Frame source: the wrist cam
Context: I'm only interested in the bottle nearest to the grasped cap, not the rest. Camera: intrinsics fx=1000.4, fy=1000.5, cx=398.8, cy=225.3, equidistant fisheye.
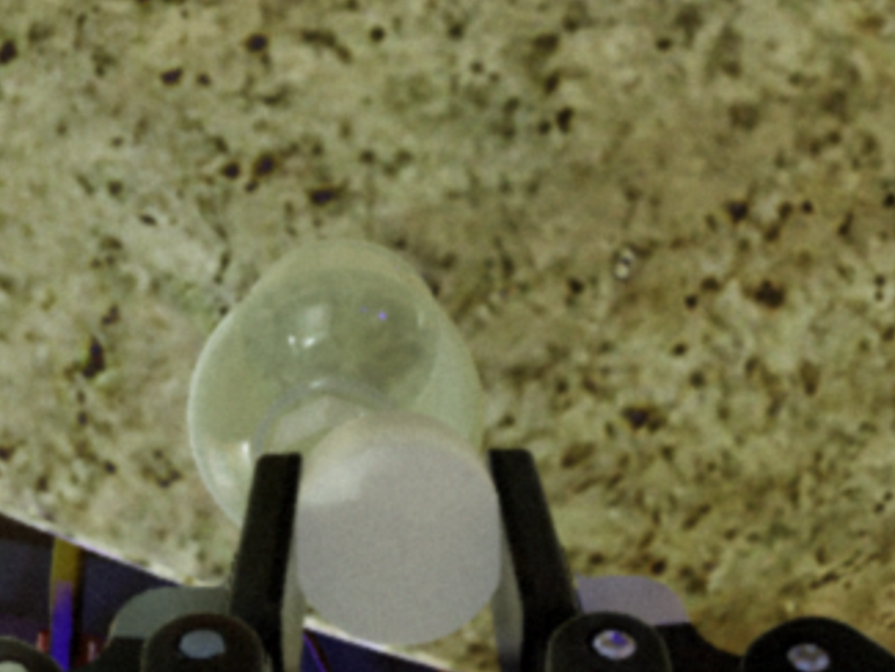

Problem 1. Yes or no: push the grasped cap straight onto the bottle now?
No. Shift the grasped cap 9 mm to the left and 2 mm away from the viewer. Then guide it straight on.
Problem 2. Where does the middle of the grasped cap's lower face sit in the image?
(394, 506)
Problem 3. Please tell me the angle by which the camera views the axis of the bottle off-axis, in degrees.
18 deg
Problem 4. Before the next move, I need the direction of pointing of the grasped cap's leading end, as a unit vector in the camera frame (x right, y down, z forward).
[-0.05, -0.02, 1.00]
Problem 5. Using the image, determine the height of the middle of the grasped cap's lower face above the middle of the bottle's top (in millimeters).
15 mm
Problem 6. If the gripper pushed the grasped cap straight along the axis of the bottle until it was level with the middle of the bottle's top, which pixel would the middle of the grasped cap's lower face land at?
(390, 474)
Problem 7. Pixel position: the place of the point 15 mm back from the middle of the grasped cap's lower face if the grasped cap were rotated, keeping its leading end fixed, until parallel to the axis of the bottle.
(398, 544)
